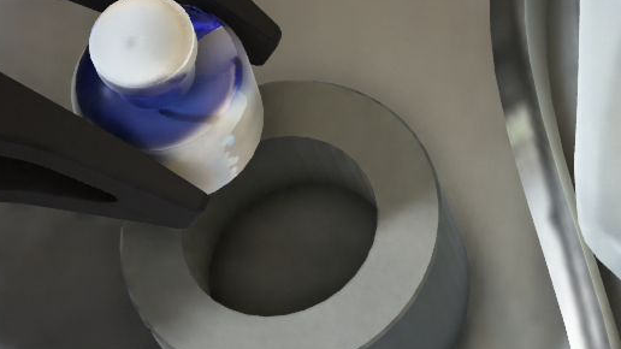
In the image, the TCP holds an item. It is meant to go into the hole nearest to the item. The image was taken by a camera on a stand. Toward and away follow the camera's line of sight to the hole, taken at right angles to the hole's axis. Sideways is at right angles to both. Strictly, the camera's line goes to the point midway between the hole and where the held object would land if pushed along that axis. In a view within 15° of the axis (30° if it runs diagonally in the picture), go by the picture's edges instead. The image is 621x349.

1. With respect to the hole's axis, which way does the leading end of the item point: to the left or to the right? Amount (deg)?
Left, 2°
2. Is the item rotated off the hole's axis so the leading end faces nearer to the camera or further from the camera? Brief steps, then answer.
If it were straight, the item would be seen about 31° from end-on
It's seen about 28° from end-on
Its upper end leans 31 - 28 = 3° nearer to the camera, so its leading end points further from the camera
Answer: Further
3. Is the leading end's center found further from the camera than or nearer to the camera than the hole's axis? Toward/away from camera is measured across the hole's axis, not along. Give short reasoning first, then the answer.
Leading end at [176, 122], hole at [278, 224]
Gap along the axis ≈ 19.6 mm
Pushed straight in, it lands at [203, 169]
Its miss has a component of 85.0 px further from the camera
Scale that way ≈ 4.61 px/mm
Offset = 85.0 / 4.61 = 18.4 mm
Answer: Further
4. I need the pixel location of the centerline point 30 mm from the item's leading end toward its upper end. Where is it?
[142, 50]
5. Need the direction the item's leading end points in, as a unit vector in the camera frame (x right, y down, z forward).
[0.12, 0.39, 0.91]
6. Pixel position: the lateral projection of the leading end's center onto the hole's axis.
[254, 179]
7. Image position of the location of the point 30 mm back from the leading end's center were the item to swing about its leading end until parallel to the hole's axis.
[131, 45]
